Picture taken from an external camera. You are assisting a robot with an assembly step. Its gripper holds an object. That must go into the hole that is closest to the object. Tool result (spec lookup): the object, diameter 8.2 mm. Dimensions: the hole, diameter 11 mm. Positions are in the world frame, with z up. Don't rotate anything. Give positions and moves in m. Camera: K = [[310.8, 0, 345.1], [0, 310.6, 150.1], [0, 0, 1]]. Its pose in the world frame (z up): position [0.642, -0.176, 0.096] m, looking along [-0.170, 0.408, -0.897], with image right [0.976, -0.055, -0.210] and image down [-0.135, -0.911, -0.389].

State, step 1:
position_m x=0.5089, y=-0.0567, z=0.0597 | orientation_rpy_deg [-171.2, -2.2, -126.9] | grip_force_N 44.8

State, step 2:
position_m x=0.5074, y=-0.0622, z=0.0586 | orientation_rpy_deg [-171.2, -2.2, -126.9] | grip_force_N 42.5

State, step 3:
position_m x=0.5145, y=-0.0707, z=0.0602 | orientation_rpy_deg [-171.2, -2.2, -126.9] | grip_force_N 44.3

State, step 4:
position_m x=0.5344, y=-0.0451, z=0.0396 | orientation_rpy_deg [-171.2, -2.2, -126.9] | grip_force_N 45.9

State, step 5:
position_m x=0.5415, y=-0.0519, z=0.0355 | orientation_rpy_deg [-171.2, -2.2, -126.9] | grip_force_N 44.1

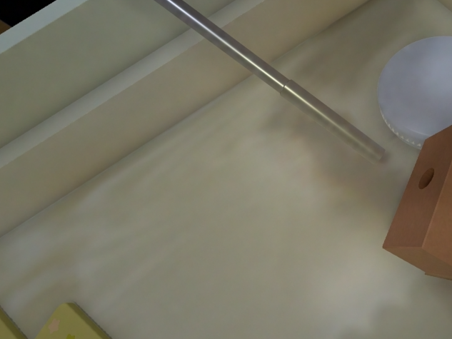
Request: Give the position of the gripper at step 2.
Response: x=0.5074, y=-0.0622, z=0.0586
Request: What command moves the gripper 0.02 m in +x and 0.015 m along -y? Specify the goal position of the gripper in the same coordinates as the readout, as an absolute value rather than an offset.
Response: x=0.5615, y=-0.0669, z=0.0355
